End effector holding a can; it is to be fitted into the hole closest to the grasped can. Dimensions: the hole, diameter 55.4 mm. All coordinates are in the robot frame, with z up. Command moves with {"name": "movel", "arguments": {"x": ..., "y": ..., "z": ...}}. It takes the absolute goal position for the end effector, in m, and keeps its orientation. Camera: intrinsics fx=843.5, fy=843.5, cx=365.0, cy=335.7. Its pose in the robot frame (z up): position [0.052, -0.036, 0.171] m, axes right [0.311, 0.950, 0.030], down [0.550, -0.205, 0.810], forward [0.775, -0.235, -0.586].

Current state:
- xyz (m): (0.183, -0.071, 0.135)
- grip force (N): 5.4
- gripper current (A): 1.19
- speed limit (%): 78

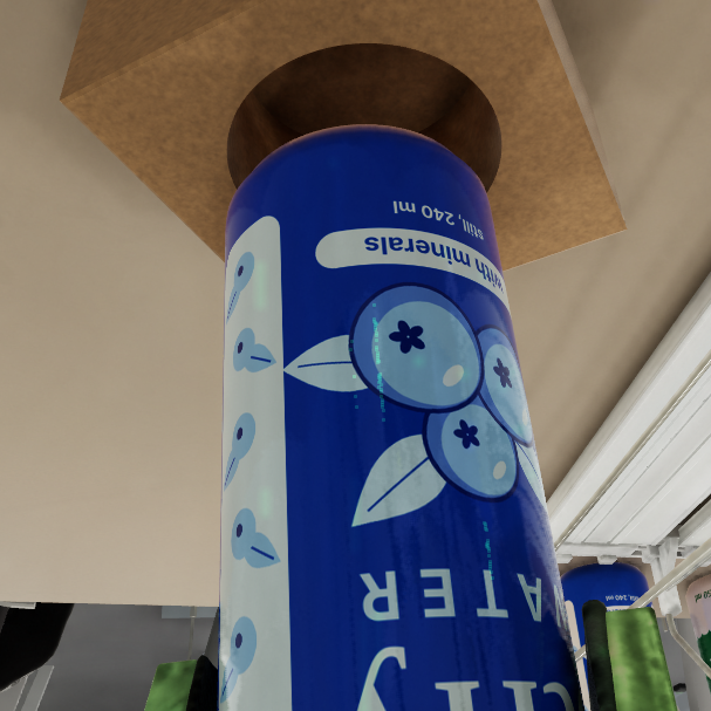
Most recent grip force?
5.4 N
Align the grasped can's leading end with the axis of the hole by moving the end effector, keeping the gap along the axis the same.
{"name": "movel", "arguments": {"x": 0.180, "y": -0.068, "z": 0.135}}
